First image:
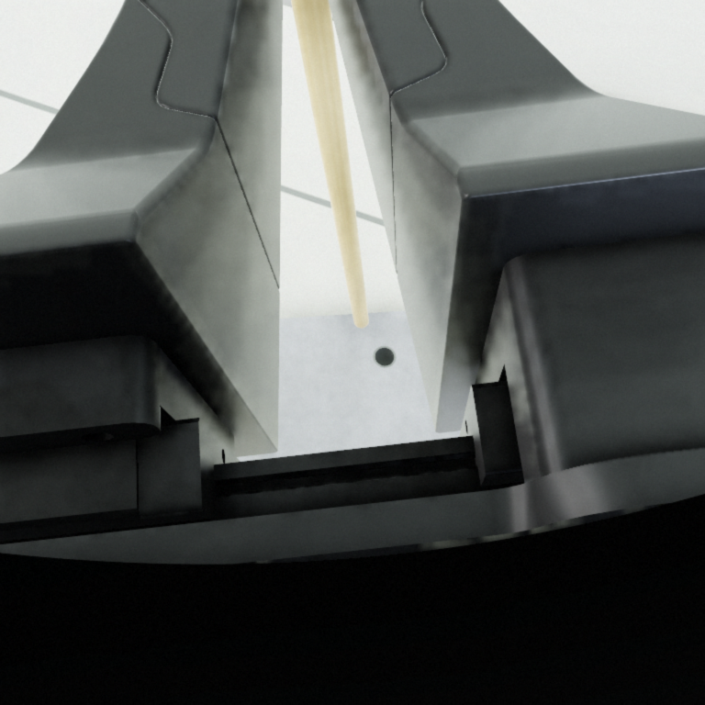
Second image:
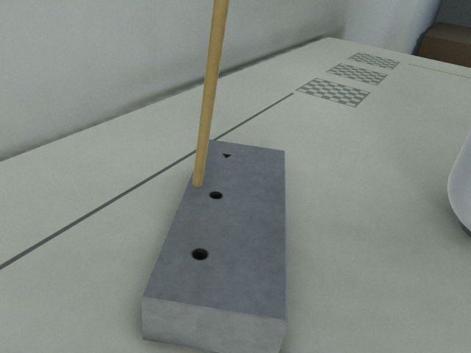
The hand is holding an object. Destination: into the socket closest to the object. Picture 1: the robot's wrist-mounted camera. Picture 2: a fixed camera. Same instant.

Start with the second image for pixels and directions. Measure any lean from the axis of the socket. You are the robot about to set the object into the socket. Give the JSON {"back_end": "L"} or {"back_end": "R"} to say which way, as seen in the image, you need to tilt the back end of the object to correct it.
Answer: {"back_end": "L"}
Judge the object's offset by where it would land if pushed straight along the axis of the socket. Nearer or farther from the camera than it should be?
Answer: nearer
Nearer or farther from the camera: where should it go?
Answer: farther
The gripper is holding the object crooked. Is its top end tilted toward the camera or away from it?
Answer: toward
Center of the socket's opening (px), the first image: [384, 356]
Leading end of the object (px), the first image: [361, 321]
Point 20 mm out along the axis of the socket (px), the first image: [391, 335]
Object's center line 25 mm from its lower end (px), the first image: [357, 296]
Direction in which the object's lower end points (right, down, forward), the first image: [0.06, 0.27, 0.96]
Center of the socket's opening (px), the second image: [215, 195]
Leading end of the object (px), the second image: [197, 184]
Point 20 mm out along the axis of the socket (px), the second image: [219, 163]
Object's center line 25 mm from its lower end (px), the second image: [202, 144]
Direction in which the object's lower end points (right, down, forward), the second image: [-0.16, 0.75, 0.64]
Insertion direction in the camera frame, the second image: [-0.11, 0.84, 0.52]
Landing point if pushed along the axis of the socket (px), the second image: [196, 201]
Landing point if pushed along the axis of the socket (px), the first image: [358, 333]
